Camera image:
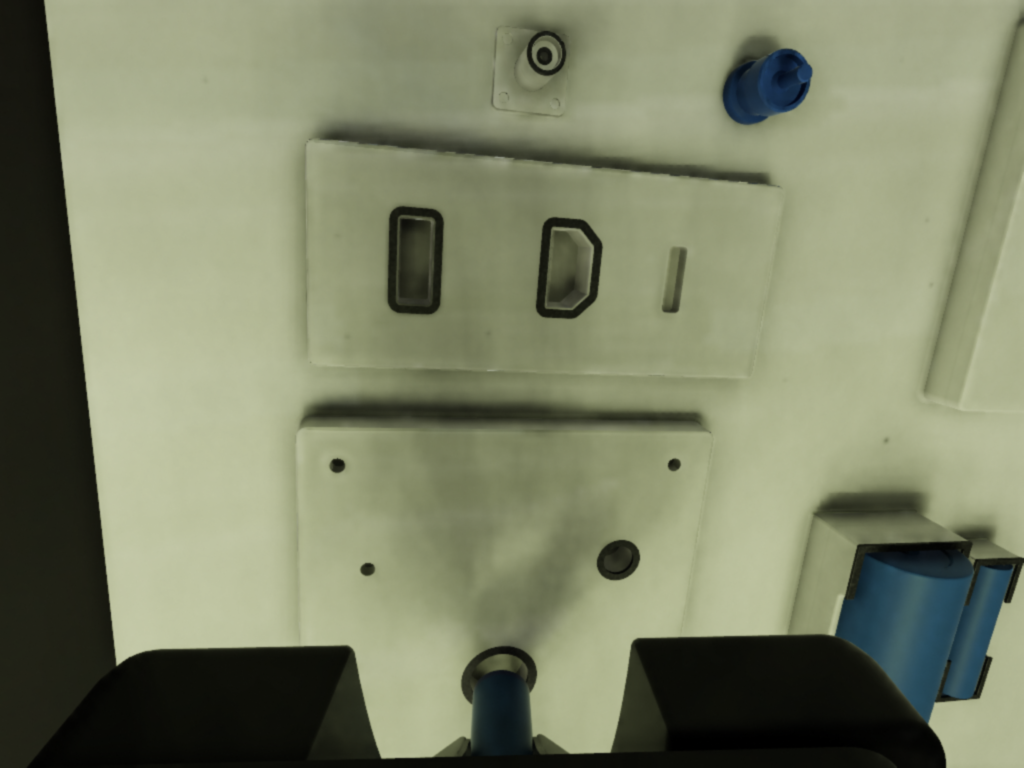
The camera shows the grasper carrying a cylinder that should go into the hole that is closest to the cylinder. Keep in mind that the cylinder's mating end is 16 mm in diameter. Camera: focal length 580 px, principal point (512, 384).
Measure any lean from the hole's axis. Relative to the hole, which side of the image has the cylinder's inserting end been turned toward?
Right

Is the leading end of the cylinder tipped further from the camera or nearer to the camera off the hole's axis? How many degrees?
further, 5°

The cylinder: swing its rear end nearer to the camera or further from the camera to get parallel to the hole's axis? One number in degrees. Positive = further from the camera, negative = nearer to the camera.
5

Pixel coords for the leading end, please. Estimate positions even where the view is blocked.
(501, 693)

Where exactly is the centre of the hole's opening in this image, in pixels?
(499, 679)

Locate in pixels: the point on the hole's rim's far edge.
(504, 702)

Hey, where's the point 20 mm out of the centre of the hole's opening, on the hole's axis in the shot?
(511, 736)

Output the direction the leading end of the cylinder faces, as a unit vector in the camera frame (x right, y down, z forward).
[-0.02, -0.20, 0.98]

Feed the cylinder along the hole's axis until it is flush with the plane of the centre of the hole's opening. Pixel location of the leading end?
(498, 680)

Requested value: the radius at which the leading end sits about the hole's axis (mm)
0.5 mm
